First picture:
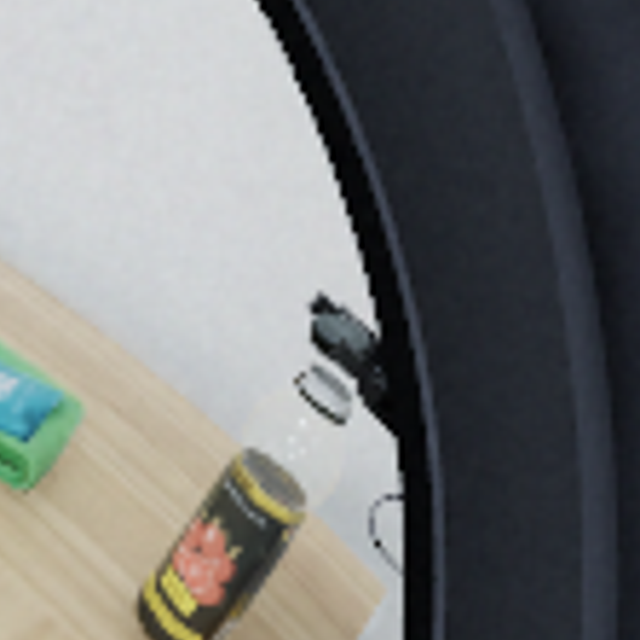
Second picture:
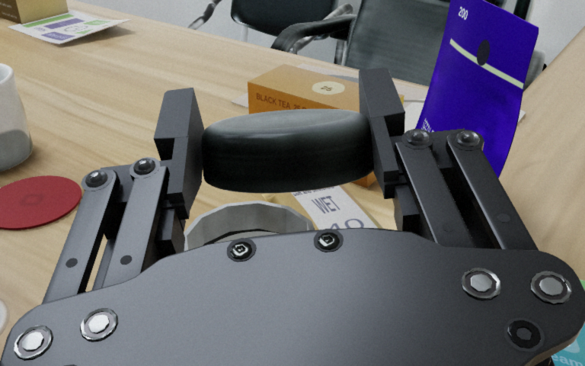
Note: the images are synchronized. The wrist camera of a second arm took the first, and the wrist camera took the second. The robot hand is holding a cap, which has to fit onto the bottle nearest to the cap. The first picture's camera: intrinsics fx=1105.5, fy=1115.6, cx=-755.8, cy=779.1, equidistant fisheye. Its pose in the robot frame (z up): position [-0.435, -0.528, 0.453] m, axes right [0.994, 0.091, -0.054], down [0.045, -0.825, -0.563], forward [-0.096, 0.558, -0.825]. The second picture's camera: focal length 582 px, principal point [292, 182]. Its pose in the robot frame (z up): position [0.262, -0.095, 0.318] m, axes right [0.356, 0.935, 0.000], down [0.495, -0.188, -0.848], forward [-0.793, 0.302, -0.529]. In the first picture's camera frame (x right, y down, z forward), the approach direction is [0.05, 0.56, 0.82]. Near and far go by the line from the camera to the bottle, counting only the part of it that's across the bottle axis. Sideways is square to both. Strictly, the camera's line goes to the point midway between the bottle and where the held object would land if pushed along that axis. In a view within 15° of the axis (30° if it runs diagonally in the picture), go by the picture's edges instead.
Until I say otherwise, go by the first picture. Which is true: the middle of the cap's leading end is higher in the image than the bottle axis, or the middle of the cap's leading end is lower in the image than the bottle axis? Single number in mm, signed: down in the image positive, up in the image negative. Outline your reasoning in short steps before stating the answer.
Leading end at [338, 347], bottle at [331, 382]
Gap along the axis ≈ 18.9 mm
Pushed straight on, it lands at [324, 372]
Its miss has a component of 11.5 px up in the image
Scale that way ≈ 1.62 px/mm
Offset = 11.5 / 1.62 = 7.1 mm
Final answer: -7.1
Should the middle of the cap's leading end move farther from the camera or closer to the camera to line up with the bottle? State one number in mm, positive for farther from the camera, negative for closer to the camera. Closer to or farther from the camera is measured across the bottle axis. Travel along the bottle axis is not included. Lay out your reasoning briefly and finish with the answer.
The first picture: leading end at [338, 347], bottle at [331, 382]
The second picture: leading end at [289, 171], bottle at [249, 238]
Let g be the gap along the axis, d the offset away from the first picture's camera, and s the offset downward in the first picture
s ≈ -7.1 mm
In the first picture it looks 20.4 mm out along the axis: 0.96 g + 0.29 d = 20.4
In the second picture it looks 10.5 mm across the axis (right is positive): 0.81 d - 0.58 s = 10.5
Solving: g = 18.9 mm, d = 7.9 mm
Final answer: -7.9
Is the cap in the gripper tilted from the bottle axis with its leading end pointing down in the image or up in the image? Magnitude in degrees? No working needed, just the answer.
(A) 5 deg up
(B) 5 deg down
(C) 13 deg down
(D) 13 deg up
C
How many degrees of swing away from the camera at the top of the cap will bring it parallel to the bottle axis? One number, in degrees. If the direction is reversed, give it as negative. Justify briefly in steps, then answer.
If it were straight, the cap would be seen about 75° from end-on
It's seen about 63° from end-on
Its top leans 75 - 63 = 12° closer to the camera, so its leading end points farther from the camera
Final answer: 12
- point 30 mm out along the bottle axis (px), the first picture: [353, 343]
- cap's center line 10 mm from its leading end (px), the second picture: [286, 130]
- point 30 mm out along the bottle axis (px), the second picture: [244, 134]
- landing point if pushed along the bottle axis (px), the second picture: [290, 233]
